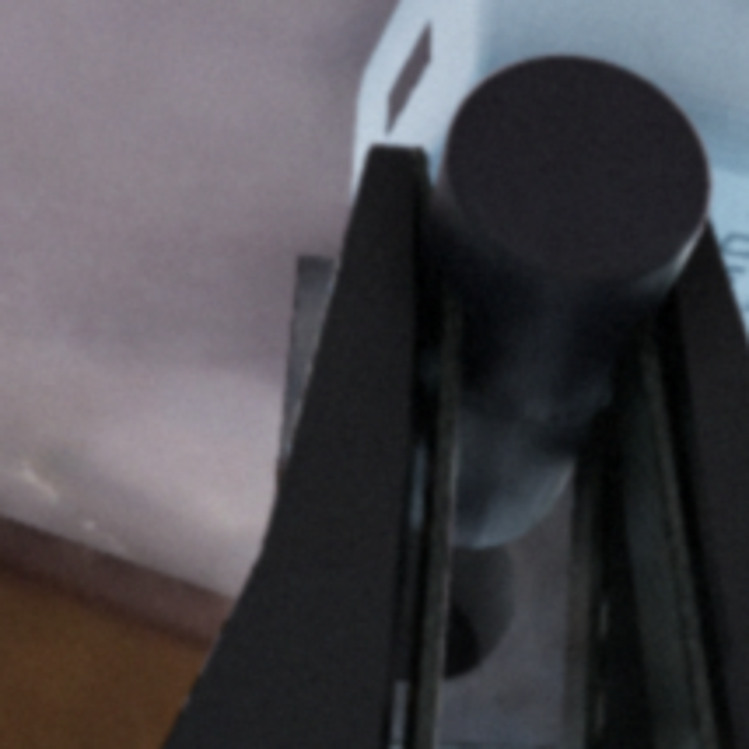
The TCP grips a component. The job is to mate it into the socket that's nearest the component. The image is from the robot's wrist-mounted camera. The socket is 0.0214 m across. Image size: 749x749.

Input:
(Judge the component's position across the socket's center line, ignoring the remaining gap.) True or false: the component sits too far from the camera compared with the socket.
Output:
True
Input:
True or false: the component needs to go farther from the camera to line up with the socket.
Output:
False
